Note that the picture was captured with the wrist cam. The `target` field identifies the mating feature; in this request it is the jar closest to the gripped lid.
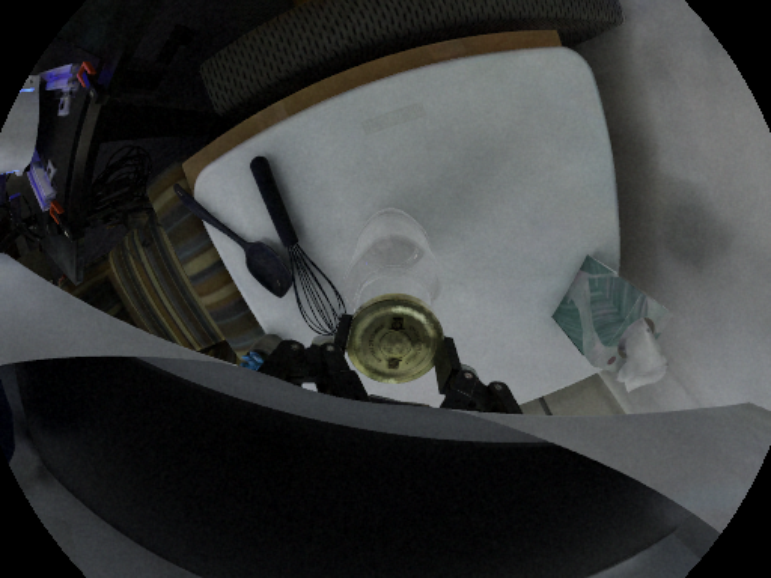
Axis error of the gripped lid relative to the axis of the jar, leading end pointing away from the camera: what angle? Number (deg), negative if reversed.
7

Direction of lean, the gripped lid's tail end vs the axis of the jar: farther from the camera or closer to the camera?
Closer

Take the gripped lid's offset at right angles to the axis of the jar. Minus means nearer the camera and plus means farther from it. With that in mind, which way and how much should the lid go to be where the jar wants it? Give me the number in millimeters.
-8.5 mm
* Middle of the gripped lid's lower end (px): (394, 337)
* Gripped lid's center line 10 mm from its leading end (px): (395, 344)
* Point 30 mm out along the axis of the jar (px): (394, 334)
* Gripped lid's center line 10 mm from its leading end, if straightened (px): (394, 346)
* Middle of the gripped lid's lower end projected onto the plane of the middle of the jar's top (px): (394, 320)
